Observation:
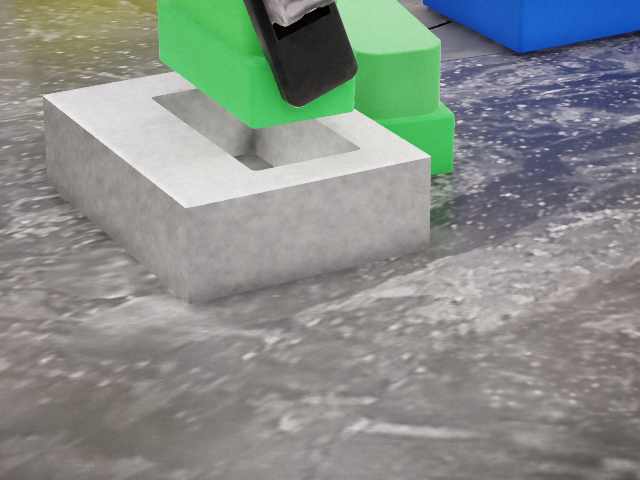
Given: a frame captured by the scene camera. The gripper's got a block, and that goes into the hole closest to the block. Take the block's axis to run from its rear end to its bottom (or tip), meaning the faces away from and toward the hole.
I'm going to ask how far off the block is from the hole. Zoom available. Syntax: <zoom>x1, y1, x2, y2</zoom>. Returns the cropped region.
<zoom>80, 0, 410, 330</zoom>
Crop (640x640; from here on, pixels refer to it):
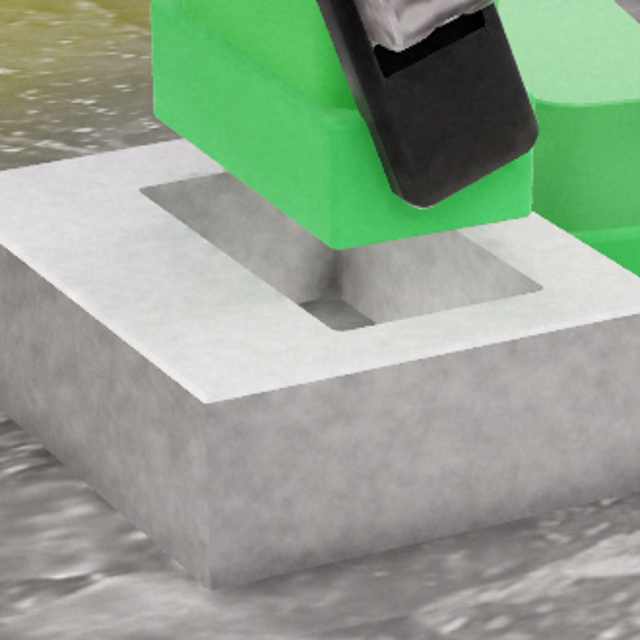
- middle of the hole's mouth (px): (335, 237)
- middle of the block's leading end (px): (337, 163)
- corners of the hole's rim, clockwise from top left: (134, 188), (334, 152), (548, 289), (336, 333)
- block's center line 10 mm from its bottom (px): (337, 98)
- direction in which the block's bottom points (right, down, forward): [-0.01, 0.91, 0.40]
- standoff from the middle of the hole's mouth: 7 mm
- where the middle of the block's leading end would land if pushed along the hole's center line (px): (338, 211)
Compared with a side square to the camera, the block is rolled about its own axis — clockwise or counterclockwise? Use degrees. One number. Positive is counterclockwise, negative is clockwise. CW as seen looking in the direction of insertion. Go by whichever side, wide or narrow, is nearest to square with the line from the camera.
26
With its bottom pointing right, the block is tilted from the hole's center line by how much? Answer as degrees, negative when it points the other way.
-1
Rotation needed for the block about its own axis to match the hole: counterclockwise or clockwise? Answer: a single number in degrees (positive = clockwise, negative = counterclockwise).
-2
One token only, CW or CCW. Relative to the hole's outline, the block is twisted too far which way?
CW
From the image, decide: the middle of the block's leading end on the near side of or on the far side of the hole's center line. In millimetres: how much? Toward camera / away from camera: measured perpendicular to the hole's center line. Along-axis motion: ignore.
far side, 11 mm
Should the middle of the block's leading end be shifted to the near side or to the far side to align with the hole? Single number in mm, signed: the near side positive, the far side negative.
11
